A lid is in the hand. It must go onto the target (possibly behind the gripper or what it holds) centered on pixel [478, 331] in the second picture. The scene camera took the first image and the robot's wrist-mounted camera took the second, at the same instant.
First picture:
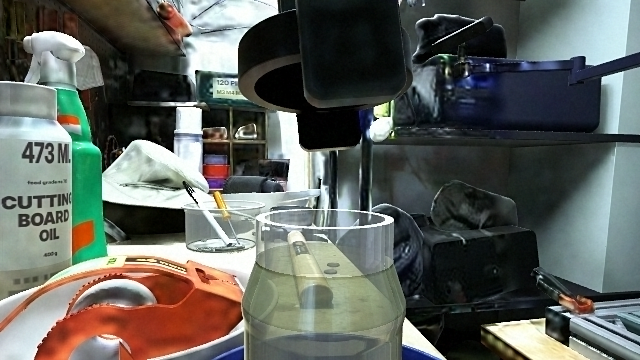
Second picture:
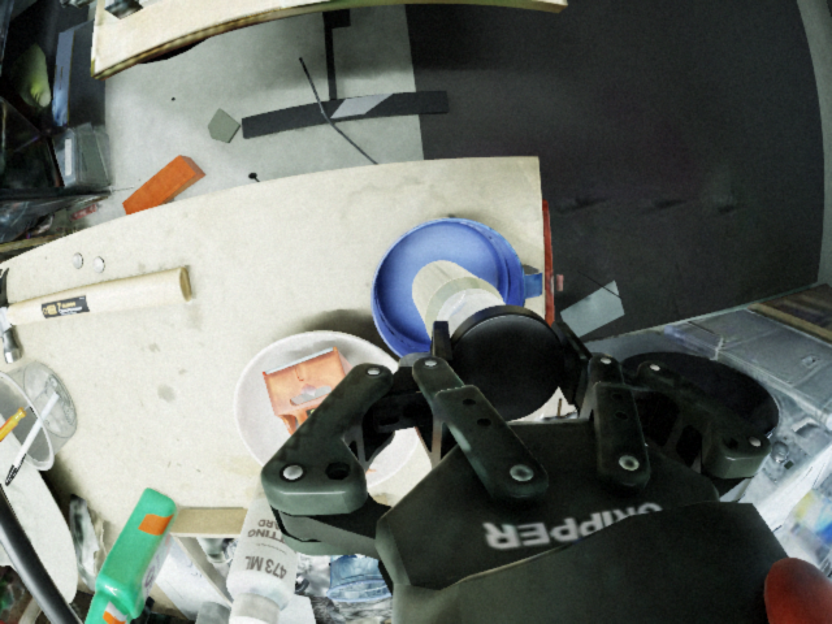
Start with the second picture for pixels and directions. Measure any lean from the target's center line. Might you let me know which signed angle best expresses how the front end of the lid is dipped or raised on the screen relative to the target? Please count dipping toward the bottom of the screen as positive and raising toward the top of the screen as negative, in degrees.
-2°

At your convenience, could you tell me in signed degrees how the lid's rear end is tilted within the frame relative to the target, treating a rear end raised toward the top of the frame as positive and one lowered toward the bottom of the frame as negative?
-2°

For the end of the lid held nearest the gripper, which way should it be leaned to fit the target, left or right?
right
